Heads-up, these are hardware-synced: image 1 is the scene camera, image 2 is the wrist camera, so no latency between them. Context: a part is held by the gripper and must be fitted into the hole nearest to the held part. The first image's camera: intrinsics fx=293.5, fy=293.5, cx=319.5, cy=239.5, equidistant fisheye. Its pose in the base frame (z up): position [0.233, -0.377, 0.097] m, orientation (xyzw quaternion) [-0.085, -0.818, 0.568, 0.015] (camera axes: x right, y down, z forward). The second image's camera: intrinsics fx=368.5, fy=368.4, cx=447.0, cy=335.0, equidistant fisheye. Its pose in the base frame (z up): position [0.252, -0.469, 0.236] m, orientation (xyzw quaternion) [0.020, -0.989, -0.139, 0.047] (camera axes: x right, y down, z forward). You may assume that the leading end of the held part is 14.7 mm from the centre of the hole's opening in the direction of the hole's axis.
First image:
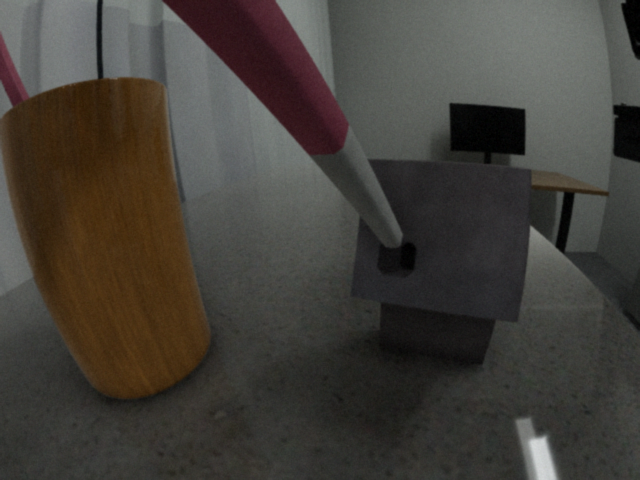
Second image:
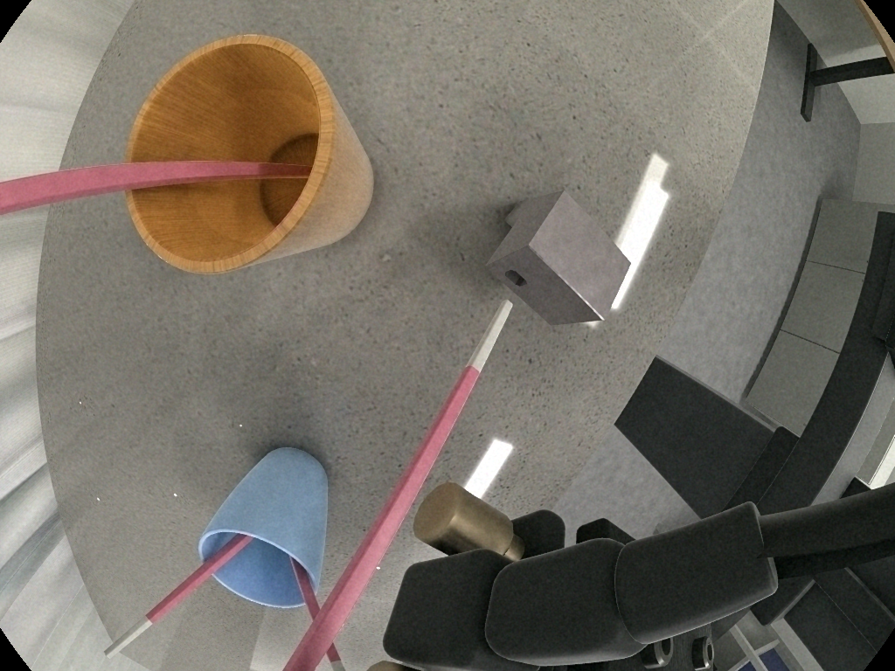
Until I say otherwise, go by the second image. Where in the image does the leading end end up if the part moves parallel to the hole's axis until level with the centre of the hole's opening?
(523, 278)

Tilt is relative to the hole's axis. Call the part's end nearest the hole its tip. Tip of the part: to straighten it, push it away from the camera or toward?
Toward

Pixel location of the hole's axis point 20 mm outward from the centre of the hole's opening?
(494, 309)

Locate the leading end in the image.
(508, 302)

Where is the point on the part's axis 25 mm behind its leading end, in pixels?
(487, 342)

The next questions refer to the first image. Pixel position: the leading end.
(393, 239)

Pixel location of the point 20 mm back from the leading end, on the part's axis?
(371, 204)

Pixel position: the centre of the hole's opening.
(396, 257)

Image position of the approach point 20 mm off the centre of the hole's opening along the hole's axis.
(377, 258)

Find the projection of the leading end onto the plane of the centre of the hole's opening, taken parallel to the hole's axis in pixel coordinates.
(404, 242)

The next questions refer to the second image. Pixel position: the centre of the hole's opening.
(515, 278)

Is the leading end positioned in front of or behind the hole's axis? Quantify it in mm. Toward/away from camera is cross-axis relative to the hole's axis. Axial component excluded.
3.8 mm in front

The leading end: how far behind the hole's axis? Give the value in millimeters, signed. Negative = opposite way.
-3.8

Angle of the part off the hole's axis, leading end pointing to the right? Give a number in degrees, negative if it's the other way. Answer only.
-4.3

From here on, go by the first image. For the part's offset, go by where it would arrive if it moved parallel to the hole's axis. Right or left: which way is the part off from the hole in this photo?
It's off to the right.

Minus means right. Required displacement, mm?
2.4 mm
